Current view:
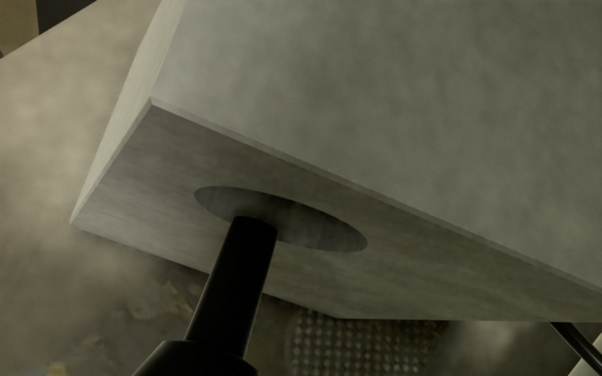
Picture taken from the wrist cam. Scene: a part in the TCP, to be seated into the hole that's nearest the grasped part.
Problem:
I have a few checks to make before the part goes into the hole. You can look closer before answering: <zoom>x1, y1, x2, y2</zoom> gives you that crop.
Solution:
<zoom>50, 6, 420, 376</zoom>
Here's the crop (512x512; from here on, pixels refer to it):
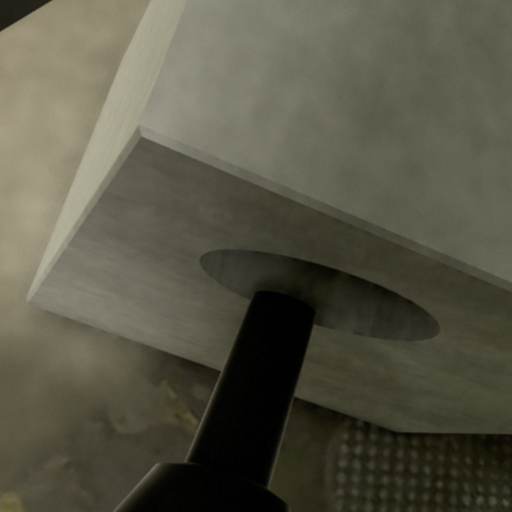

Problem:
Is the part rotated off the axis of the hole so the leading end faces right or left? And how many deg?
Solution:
1° right

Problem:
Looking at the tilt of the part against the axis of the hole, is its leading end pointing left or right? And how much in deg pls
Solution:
1° right

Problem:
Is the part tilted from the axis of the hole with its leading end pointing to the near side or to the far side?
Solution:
far side

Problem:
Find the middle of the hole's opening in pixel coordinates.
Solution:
[319, 298]

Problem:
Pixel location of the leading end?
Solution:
[284, 305]

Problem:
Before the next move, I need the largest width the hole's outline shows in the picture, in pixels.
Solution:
250

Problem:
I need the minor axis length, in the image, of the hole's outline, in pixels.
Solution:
59

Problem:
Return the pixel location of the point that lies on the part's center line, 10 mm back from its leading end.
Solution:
[254, 392]

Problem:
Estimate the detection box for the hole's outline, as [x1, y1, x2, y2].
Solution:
[200, 249, 439, 340]

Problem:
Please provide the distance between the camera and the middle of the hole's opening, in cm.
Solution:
10.1 cm

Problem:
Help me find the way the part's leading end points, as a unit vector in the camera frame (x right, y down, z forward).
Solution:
[0.28, -0.88, 0.39]

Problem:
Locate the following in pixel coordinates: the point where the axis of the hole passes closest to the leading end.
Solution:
[314, 314]

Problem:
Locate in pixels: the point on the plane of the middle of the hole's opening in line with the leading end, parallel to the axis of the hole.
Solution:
[289, 290]
